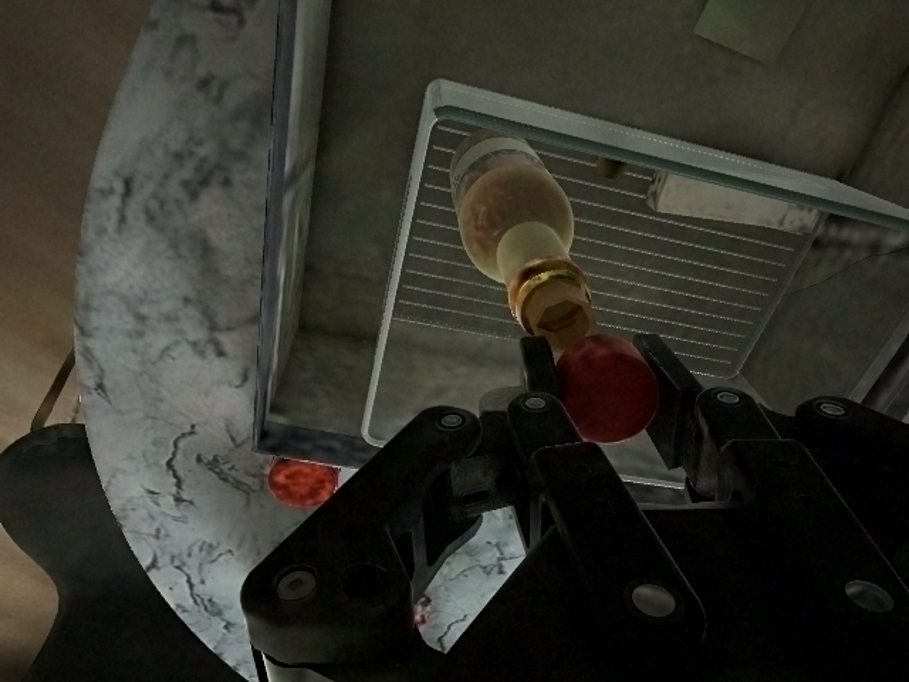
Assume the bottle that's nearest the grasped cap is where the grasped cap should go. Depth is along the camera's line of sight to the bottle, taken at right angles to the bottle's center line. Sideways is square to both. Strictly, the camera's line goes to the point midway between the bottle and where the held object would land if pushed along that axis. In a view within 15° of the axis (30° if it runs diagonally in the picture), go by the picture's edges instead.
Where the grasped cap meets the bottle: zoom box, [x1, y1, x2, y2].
[440, 250, 650, 460]
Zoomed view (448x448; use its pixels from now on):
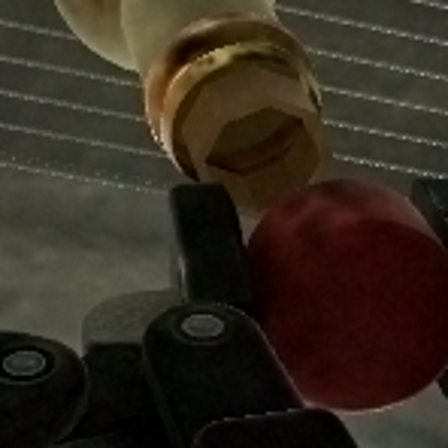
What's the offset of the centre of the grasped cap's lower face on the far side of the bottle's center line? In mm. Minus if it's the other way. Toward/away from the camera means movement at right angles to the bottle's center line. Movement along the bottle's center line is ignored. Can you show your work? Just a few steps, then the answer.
Leading end at (337, 271), bottle at (262, 160)
Gap along the axis ≈ 24.1 mm
Pushed straight on, it lands at (289, 175)
Its miss has a component of 24.5 px farther from the camera
Scale that way ≈ 6.01 px/mm
Offset = 24.5 / 6.01 = 4.1 mm
Answer: 4.1
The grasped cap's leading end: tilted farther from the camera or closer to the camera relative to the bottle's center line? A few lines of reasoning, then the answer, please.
Leading end at (337, 271)
10 mm back along its center line: (357, 307)
If it were straight, that would be at (361, 319)
The difference has a component of 11.4 px closer to the camera
At about 6.67 px/mm, that's 11.4 / 6.67 = 1.7 mm
Its tail end leans asin(1.7 / 10) = 10° that way, so its leading end points farther from the camera
Answer: farther
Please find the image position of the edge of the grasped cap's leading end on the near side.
(297, 189)
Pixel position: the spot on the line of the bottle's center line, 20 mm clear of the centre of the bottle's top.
(299, 237)
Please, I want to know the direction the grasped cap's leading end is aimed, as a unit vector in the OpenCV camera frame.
[0.00, -0.36, 0.93]
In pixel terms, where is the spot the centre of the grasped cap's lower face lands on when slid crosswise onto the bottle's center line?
(307, 255)
